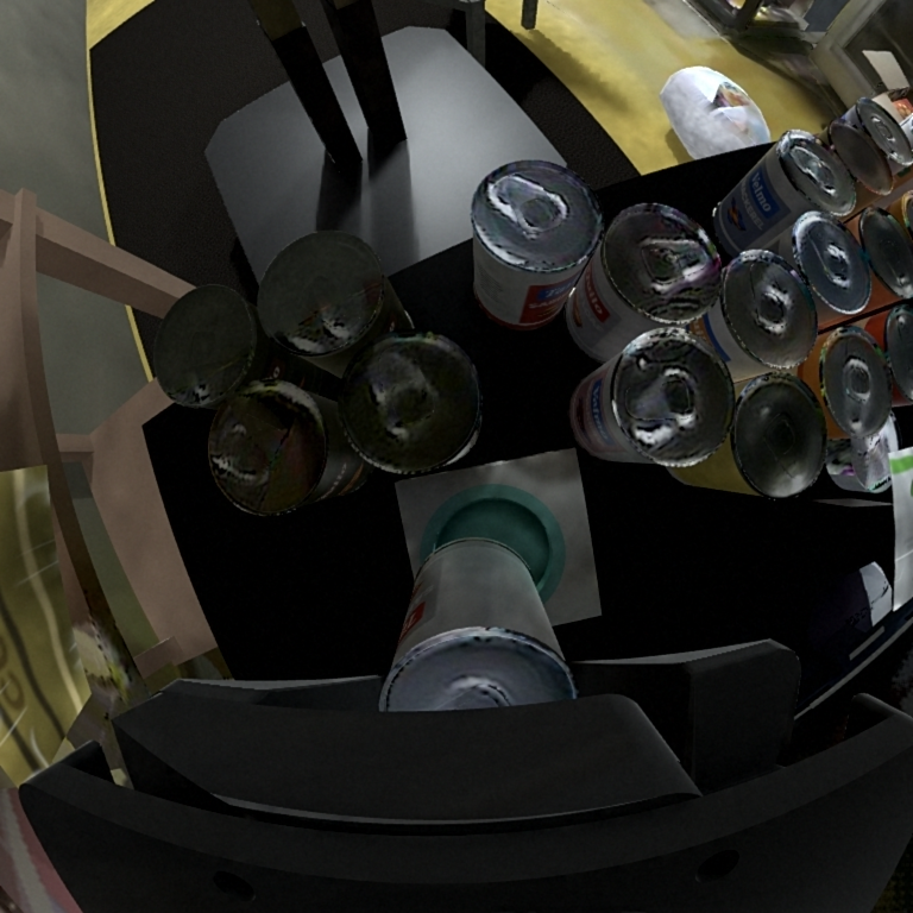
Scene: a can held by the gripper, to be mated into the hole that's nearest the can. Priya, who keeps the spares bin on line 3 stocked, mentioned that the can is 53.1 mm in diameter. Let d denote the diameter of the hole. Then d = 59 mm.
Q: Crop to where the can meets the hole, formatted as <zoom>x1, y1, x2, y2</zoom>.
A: <zoom>290, 460, 670, 840</zoom>
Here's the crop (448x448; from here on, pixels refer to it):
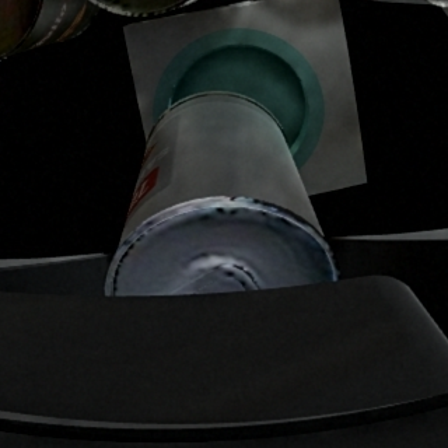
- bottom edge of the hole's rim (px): (237, 180)
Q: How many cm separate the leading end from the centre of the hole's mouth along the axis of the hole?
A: Unclear from nearly end-on: probably 2.70 to 5.10 cm. A side view would help.
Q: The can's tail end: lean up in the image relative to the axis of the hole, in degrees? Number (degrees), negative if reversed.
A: -4.8
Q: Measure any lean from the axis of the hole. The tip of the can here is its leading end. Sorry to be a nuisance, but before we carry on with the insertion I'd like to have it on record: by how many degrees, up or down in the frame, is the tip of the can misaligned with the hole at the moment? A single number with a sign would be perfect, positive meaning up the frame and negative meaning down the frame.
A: +4.8°
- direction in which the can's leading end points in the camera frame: [0.02, -0.09, 1.00]
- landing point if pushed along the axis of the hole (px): (217, 138)
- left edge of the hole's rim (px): (168, 113)
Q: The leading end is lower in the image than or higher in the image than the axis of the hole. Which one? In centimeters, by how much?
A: 1.07 cm lower
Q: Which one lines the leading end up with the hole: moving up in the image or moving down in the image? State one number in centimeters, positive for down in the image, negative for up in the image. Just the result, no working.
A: -1.07
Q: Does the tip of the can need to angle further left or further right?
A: Further right
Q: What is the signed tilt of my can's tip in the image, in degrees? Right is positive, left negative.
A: -2.0°
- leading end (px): (216, 160)
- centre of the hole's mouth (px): (238, 114)
